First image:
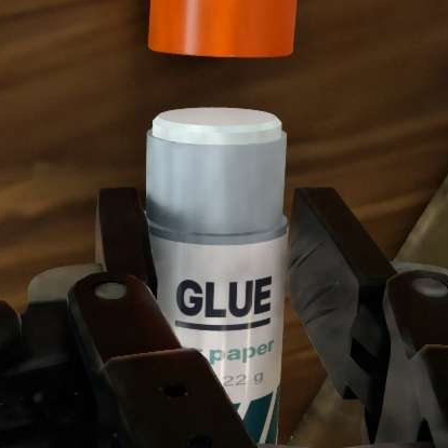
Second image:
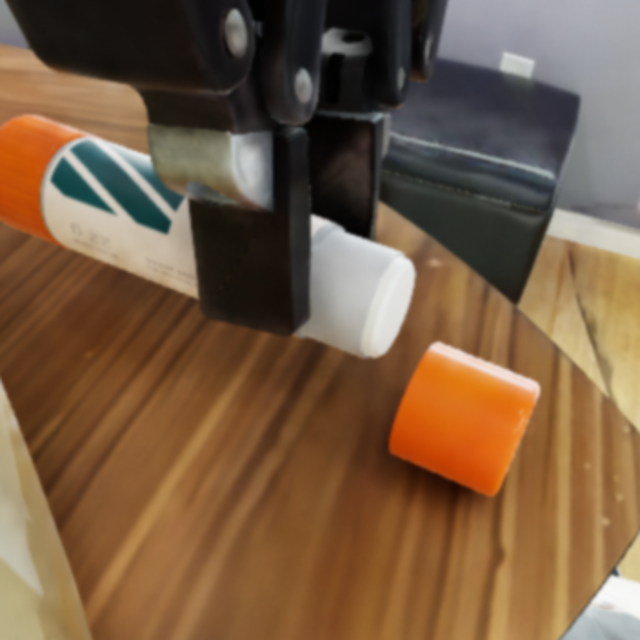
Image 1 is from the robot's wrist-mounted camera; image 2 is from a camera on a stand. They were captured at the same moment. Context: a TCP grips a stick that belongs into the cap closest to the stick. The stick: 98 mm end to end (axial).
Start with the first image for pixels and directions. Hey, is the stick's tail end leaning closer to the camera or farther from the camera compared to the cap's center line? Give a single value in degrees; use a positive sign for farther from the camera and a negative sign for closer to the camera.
0.5
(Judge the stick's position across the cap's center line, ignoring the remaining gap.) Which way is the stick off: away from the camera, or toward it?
toward
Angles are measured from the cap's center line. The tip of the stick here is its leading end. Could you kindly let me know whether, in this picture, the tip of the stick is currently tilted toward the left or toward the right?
The tip is tilted toward the left.
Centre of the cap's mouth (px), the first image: [219, 50]
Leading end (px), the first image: [216, 115]
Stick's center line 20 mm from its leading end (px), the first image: [213, 224]
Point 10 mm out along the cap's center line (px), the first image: [216, 102]
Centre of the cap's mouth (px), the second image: [414, 397]
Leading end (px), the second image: [397, 311]
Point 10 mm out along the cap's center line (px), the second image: [375, 381]
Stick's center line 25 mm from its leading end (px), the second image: [295, 273]
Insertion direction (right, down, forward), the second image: [0.91, 0.38, -0.18]
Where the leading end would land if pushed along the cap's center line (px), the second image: [438, 328]
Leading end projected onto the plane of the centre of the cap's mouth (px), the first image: [220, 58]
